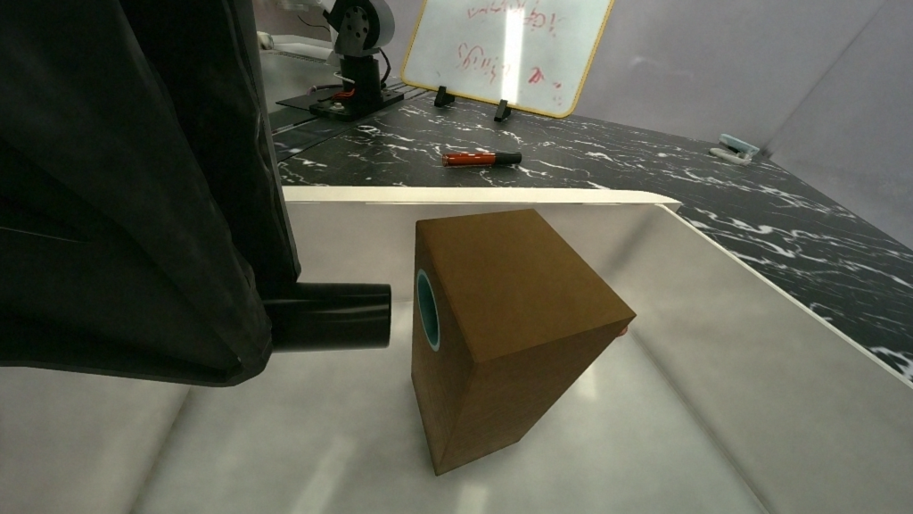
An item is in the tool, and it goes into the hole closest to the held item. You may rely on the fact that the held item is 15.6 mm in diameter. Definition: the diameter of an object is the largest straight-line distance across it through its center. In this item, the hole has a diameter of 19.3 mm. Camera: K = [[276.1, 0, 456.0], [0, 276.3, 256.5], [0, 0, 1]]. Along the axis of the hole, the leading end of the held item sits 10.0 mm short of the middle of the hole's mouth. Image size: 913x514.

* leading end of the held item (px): (390, 315)
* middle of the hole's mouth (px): (427, 309)
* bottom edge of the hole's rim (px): (434, 345)
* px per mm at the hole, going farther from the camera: 0.8
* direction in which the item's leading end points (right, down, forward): [0.96, 0.04, 0.27]
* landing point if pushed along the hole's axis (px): (429, 306)
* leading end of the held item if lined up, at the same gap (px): (389, 317)

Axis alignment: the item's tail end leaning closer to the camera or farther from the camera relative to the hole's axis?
farther

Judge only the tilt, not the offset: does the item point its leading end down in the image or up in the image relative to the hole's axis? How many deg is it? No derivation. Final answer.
down, 11°

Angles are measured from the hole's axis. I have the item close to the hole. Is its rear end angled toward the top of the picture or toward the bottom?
Top

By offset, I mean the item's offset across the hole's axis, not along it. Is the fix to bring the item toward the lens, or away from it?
Away from the lens, 3.3 mm.

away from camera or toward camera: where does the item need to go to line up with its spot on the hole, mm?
away from camera, 3.3 mm
